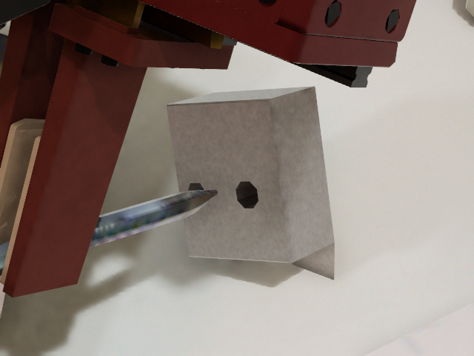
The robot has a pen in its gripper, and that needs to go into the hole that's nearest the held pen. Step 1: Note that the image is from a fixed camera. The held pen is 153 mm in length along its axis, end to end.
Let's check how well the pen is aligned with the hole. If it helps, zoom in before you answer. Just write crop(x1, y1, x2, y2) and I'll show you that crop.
crop(150, 140, 270, 260)
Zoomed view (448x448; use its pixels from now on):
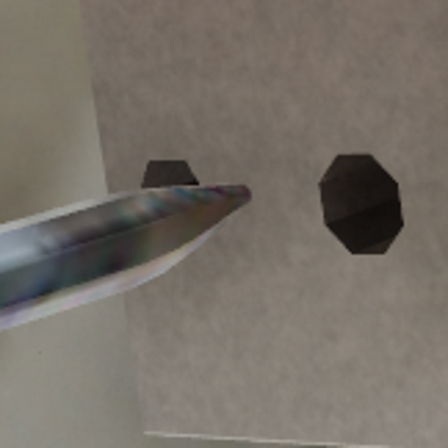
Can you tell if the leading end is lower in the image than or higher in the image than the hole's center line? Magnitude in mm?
higher, 4.3 mm
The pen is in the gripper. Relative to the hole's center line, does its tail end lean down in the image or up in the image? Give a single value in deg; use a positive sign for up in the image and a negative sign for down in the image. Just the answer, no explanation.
0
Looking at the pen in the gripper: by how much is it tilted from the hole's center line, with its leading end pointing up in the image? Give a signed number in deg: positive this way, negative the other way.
0
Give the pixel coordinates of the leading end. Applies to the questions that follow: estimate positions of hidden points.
(246, 192)
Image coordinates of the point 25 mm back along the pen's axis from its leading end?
(48, 265)
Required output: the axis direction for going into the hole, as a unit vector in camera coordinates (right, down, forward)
[0.61, -0.22, 0.76]
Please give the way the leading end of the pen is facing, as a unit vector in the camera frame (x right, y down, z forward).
[0.61, -0.22, 0.76]
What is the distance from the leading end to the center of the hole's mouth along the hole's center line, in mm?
14.2 mm
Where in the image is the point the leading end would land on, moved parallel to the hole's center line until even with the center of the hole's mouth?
(350, 155)
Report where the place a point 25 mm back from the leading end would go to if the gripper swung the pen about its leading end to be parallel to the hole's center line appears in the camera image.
(47, 266)
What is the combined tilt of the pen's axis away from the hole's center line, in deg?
0°
